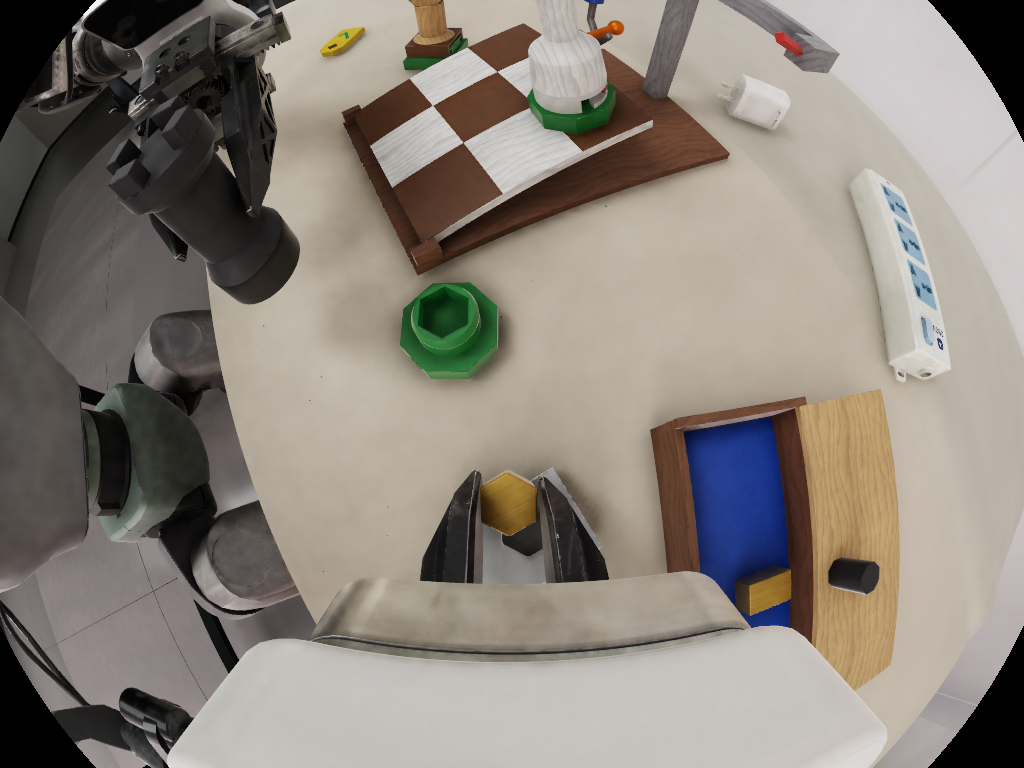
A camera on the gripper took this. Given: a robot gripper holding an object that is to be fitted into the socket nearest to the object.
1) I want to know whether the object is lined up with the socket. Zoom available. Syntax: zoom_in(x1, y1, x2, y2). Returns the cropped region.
zoom_in(380, 370, 590, 580)
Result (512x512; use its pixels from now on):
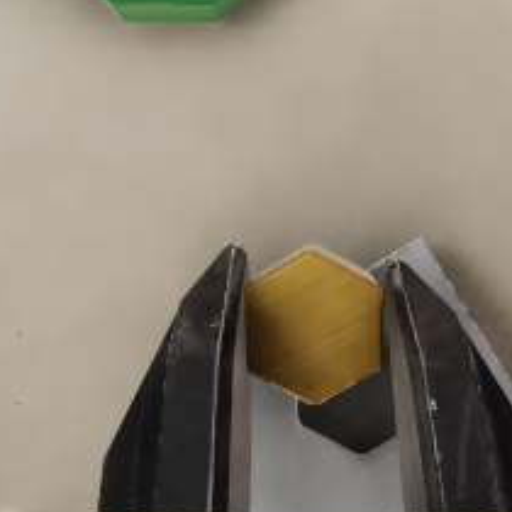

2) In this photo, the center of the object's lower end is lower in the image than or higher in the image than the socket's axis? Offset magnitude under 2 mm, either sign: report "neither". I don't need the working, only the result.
higher

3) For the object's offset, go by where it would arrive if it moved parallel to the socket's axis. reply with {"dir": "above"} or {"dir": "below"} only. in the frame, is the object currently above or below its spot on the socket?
{"dir": "above"}
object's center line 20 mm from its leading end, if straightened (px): (311, 316)
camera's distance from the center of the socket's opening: 16.0 cm

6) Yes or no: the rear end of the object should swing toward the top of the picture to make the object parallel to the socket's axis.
yes

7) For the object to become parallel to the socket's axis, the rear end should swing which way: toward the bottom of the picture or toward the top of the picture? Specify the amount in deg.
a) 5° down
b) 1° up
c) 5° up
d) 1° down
c
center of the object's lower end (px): (313, 311)
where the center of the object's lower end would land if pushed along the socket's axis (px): (313, 311)
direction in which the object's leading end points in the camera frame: [0.00, 0.17, 0.99]
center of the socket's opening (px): (362, 394)
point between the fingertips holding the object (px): (312, 272)
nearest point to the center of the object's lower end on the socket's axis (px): (363, 396)
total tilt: 5°
